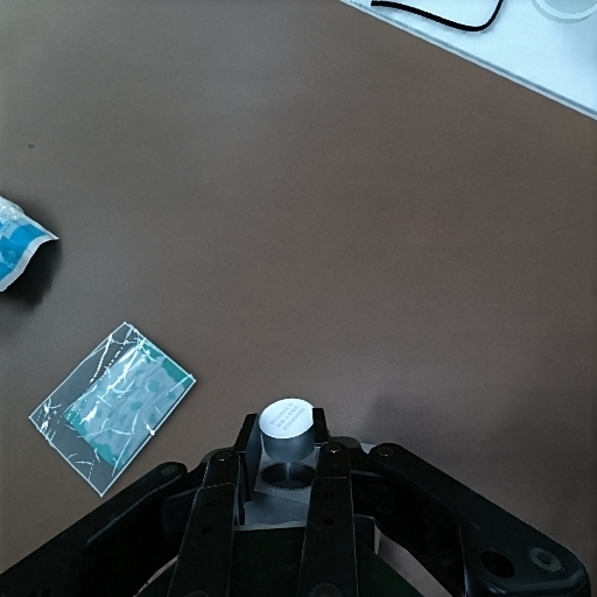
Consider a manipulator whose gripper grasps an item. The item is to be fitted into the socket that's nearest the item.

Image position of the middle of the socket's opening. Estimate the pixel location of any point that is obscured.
[290, 474]
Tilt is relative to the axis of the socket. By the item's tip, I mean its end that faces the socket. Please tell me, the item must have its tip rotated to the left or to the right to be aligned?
To the left.
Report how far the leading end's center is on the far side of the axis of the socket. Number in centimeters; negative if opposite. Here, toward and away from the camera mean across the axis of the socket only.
-0.01
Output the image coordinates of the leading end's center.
[291, 439]
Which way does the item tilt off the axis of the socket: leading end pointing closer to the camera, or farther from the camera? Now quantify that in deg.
26 deg farther
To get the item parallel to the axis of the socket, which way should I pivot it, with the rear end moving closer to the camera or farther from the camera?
farther
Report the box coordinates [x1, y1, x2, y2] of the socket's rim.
[261, 462, 319, 489]
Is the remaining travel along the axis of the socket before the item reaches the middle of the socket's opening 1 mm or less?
no
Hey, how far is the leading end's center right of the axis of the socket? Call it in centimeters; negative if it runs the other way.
-0.02
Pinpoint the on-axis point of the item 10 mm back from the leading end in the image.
[288, 424]
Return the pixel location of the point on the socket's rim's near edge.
[289, 489]
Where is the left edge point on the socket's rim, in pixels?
[261, 473]
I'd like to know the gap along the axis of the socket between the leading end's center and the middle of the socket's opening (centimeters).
1.76
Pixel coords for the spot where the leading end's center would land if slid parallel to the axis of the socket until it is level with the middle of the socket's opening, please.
[289, 474]
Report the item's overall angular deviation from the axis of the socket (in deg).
28
